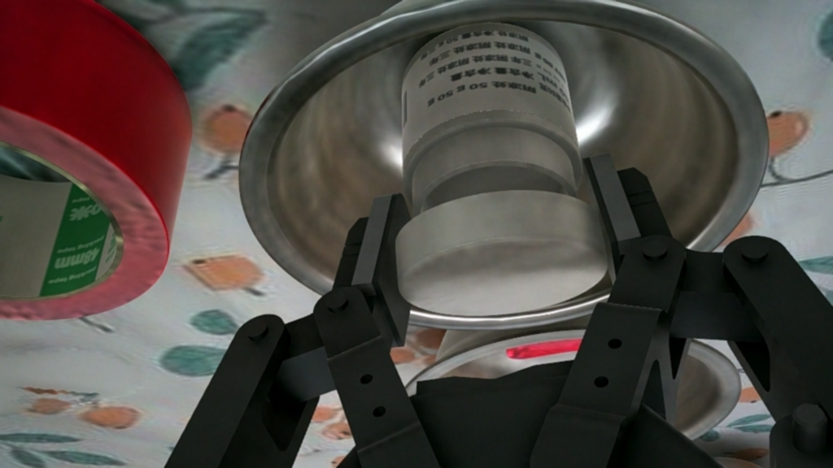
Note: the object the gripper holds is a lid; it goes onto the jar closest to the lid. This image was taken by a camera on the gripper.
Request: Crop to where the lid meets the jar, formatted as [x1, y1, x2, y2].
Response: [340, 70, 630, 360]
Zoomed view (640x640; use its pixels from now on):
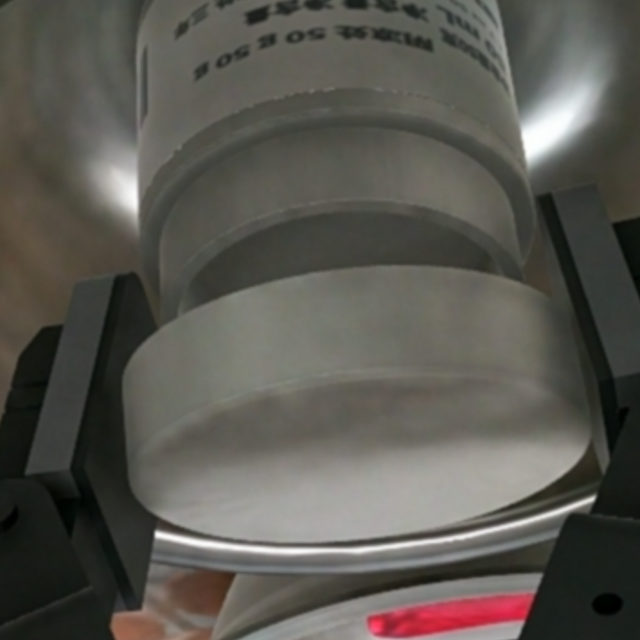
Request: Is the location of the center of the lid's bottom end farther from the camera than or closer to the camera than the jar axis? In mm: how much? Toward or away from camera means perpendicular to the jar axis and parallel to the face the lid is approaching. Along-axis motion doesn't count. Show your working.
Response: Leading end at (346, 368), jar at (343, 320)
Gap along the axis ≈ 9.2 mm
Pushed straight on, it lands at (340, 304)
Its miss has a component of 15.7 px closer to the camera
Scale that way ≈ 5.19 px/mm
Offset = 15.7 / 5.19 = 3.0 mm
Answer: 3.0 mm closer
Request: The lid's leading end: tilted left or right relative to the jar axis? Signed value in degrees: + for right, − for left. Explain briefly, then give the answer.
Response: Leading end at (346, 368)
10 mm back along its center line: (357, 450)
If it were straight, that would be at (353, 442)
The difference has a component of 2.6 px right
At about 9.12 px/mm, that's 2.6 / 9.12 = 0.3 mm
Its tail end leans asin(0.3 / 10) = 2° that way, so its leading end points left
Answer: -2
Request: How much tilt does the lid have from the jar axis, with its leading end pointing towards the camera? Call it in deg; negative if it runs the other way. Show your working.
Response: If it were straight, the lid would be seen about 54° from end-on
It's seen about 66° from end-on
Its tail end leans 66 - 54 = 12° farther from the camera, so its leading end points closer to the camera
Answer: 12
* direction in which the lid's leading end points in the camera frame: [-0.07, -0.91, 0.41]
